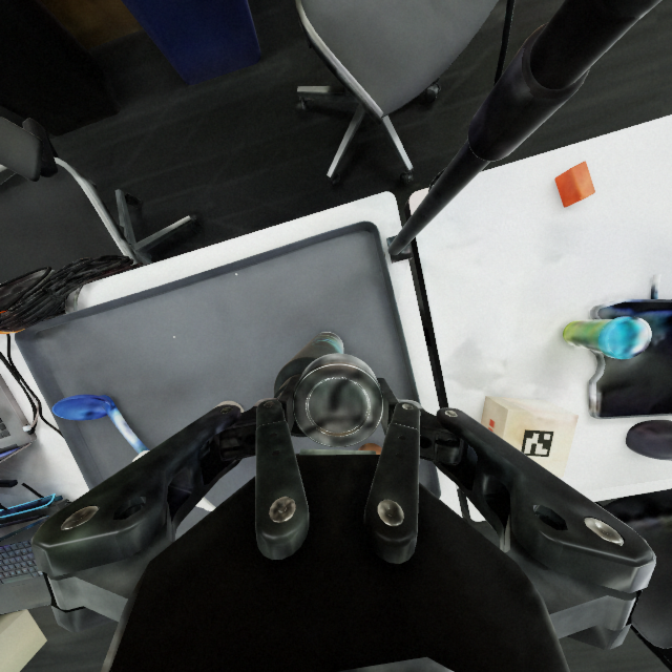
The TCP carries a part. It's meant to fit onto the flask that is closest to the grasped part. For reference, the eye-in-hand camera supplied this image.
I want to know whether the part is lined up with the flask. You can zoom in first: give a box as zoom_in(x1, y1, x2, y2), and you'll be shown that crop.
zoom_in(230, 250, 490, 510)
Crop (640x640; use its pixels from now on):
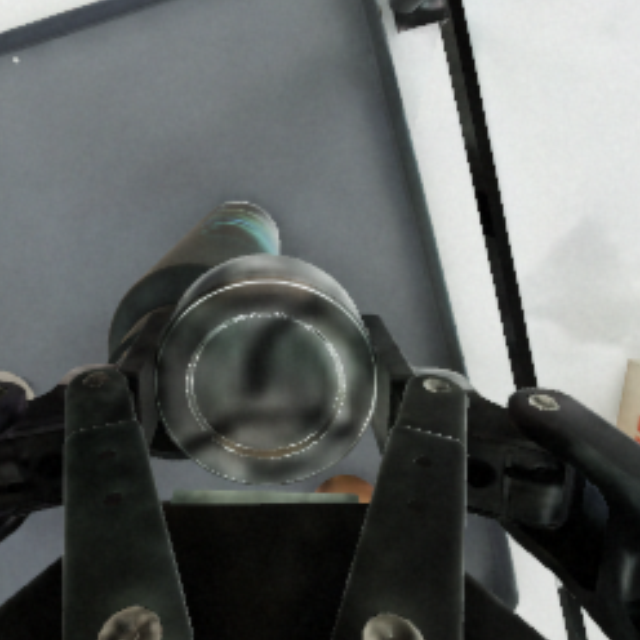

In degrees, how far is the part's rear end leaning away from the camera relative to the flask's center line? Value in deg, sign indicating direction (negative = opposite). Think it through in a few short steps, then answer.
If it were straight, the part would be seen about 24° from end-on
It's seen about 26° from end-on
Its rear end leans 26 - 24 = 2° farther from the camera, so its leading end points closer to the camera
Final answer: +2

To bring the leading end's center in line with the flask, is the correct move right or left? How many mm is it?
24.0 mm left

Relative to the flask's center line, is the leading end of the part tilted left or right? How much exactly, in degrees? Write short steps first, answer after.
Leading end at (265, 347)
20 mm back along its center line: (265, 384)
If it were straight, that would be at (263, 381)
The difference has a component of 2.7 px right
At about 4.01 px/mm, that's 2.7 / 4.01 = 0.7 mm
Its rear end leans asin(0.7 / 20) = 2° that way, so its leading end points left
Final answer: 2 deg left

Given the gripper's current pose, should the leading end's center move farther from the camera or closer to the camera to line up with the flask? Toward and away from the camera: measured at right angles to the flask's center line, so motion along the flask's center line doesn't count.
farther

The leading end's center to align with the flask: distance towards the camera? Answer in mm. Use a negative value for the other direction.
-32.2

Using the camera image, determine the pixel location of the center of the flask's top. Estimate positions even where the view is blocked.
(172, 394)

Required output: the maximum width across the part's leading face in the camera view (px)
195

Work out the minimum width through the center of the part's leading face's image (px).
182

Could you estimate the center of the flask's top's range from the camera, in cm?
17.6 cm

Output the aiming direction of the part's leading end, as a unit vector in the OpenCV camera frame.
[0.02, -0.18, 0.98]

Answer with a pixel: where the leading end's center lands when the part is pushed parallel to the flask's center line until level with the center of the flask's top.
(267, 325)
